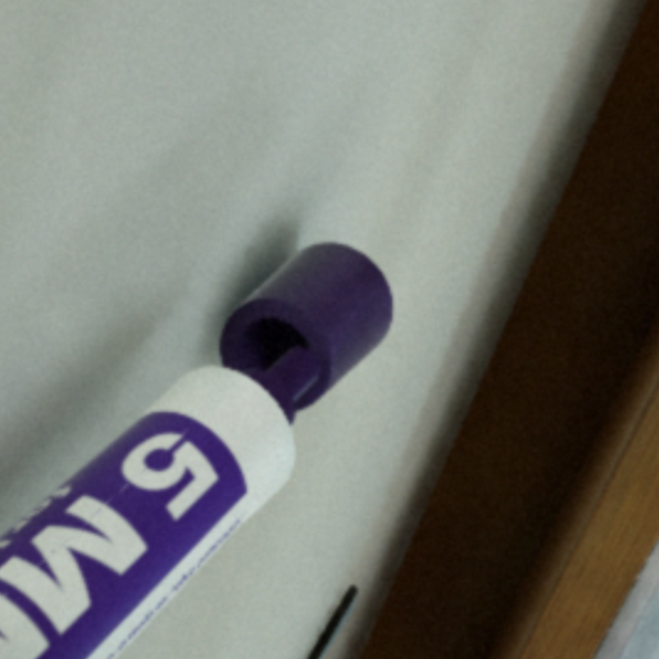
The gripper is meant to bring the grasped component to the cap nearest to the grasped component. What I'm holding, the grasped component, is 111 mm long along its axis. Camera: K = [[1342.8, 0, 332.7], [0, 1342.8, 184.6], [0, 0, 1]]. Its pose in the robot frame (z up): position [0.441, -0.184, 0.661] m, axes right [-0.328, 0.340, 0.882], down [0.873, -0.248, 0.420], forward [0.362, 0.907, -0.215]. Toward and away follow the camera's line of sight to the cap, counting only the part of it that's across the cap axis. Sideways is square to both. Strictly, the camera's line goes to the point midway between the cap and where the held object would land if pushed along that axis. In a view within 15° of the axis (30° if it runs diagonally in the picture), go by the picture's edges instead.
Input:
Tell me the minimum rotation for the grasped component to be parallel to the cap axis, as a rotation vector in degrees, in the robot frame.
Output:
[-4, 0, -9]
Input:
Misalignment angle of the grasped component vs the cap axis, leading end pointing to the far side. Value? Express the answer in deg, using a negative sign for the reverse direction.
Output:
-10.1
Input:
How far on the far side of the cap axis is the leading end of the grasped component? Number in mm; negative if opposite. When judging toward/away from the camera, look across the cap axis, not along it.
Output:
-9
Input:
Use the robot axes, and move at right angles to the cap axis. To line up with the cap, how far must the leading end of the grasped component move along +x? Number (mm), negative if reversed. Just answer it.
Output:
7
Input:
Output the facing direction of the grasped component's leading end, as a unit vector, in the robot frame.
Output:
[-0.16, 0.98, 0.09]
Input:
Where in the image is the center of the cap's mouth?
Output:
(274, 357)
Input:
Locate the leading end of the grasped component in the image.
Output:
(310, 356)
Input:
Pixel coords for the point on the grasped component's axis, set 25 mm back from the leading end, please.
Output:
(204, 457)
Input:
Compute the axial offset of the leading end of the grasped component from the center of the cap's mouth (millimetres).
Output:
8
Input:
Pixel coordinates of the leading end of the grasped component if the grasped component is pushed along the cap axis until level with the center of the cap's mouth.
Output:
(332, 335)
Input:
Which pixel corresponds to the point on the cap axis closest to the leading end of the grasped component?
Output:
(250, 378)
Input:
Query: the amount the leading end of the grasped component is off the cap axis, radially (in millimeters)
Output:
9
